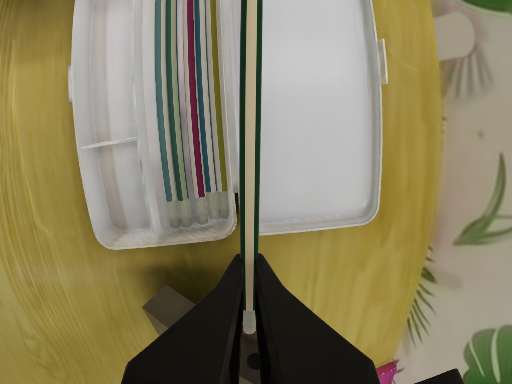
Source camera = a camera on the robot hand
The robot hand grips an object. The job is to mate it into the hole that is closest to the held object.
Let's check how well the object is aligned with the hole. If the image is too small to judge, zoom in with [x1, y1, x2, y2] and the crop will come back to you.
[180, 274, 290, 384]
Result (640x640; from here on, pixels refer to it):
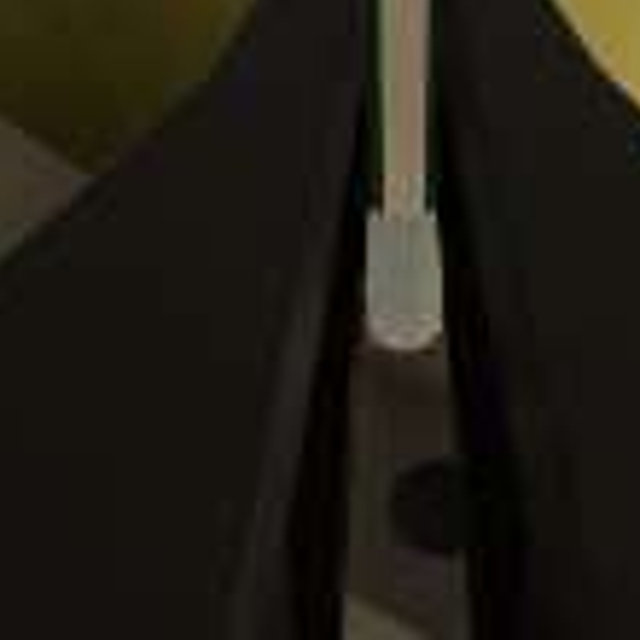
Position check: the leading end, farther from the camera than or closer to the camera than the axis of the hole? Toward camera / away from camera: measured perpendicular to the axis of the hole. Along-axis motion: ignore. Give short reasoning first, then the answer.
Leading end at [403, 327], hole at [445, 507]
Gap along the axis ≈ 11.8 mm
Pushed straight in, it lands at [403, 378]
Its miss has a component of 127.9 px farther from the camera
Scale that way ≈ 9.46 px/mm
Offset = 127.9 / 9.46 = 13.5 mm
So: farther
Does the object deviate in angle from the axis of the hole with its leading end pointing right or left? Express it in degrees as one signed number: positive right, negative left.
0
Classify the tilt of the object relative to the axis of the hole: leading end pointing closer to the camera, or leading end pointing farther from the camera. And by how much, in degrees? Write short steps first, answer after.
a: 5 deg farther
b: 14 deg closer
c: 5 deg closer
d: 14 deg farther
If it were straight, the object would be seen about 26° from end-on
It's seen about 40° from end-on
Its tail end leans 40 - 26 = 14° farther from the camera, so its leading end points closer to the camera
So: b
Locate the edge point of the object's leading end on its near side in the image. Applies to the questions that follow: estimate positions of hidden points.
[402, 354]
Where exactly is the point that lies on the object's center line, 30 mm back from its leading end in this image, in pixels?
[403, 83]
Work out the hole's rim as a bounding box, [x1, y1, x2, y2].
[387, 457, 502, 558]
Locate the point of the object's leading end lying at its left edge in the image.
[366, 326]
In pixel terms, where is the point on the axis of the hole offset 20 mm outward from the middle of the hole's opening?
[450, 430]
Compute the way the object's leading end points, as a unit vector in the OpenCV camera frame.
[-0.01, 0.94, 0.34]
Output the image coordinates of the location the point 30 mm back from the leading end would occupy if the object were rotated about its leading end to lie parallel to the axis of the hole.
[403, 154]
